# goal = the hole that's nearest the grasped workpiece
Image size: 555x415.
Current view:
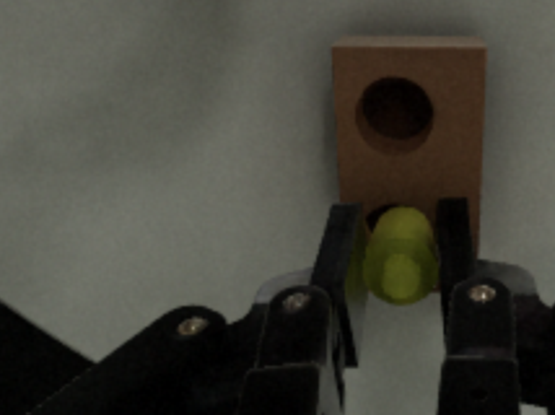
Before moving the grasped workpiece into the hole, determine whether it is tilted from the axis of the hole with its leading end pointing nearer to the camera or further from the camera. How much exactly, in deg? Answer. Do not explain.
nearer, 1°
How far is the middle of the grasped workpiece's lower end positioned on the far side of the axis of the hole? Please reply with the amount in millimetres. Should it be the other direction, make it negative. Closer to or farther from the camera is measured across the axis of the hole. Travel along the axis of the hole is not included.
-2.9
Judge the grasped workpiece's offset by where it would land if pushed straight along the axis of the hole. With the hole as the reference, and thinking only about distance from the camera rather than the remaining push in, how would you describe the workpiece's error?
Closer to the camera than the target
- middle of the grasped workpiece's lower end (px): (403, 233)
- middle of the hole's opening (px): (396, 238)
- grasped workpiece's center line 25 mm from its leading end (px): (400, 274)
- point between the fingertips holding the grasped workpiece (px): (401, 234)
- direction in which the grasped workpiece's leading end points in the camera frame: [-0.01, -0.44, 0.90]
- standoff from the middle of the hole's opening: 2.5 mm
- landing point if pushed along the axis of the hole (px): (404, 229)
